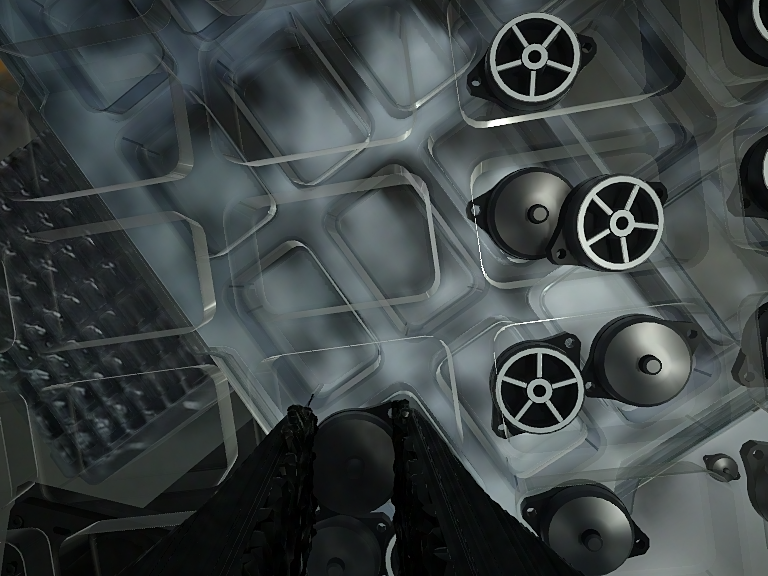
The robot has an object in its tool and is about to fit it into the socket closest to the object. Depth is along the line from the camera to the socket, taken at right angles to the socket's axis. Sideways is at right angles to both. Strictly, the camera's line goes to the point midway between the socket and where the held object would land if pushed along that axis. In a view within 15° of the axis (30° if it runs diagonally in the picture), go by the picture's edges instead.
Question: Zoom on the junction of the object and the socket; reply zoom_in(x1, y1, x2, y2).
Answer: zoom_in(150, 196, 530, 576)
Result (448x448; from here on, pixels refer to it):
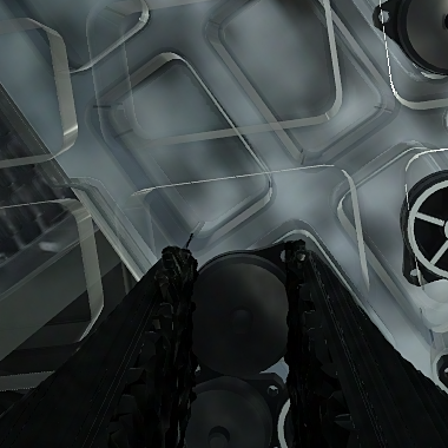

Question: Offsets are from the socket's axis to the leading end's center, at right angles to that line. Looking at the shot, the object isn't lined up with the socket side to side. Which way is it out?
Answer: Right

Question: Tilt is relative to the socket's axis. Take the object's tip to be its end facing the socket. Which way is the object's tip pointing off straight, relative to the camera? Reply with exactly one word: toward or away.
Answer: away

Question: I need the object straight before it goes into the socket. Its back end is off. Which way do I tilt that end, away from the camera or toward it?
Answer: Away from the camera.

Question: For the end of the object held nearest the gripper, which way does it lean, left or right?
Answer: right

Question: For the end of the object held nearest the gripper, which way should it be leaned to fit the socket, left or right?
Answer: left

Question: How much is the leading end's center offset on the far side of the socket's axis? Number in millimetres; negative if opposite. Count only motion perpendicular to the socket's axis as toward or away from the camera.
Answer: 7

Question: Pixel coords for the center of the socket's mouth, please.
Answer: (242, 252)

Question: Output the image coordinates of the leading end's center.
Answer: (240, 308)

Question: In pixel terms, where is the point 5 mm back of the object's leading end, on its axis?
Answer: (240, 316)

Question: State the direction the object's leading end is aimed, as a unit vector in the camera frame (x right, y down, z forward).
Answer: [-0.06, 0.09, 0.99]

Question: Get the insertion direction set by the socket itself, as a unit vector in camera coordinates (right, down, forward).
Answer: [0.09, -0.04, 0.99]

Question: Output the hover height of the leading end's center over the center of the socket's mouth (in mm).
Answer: 5 mm

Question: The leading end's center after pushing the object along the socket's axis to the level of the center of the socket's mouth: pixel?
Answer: (245, 298)
